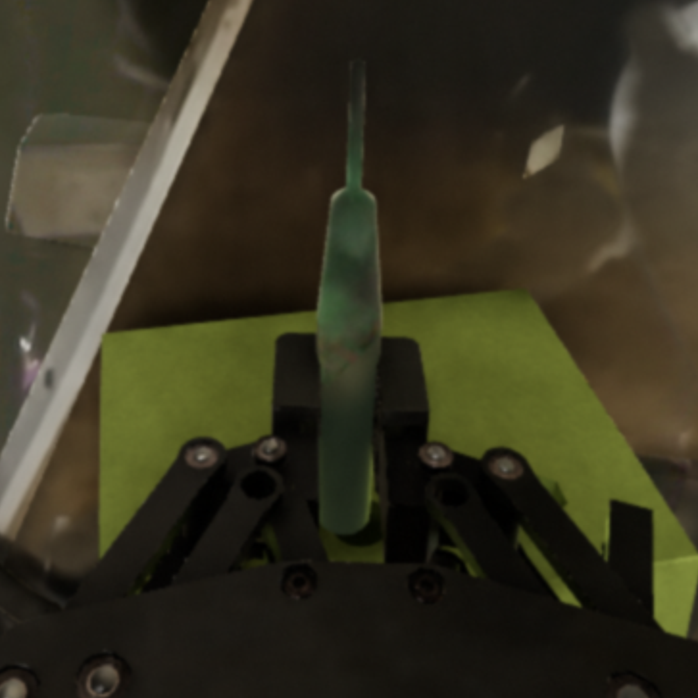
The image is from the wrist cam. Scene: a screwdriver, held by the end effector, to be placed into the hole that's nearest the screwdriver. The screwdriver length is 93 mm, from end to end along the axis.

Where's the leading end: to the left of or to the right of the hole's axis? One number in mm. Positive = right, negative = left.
-3.2
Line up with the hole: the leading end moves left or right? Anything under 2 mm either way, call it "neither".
Right
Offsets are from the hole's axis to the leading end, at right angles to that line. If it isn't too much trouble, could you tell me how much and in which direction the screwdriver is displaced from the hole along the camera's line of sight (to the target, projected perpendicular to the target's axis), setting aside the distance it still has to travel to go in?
5.1 mm toward the camera
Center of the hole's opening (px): (359, 520)
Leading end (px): (342, 516)
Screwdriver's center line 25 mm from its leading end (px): (346, 410)
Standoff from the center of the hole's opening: 6.4 mm
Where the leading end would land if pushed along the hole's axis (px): (341, 541)
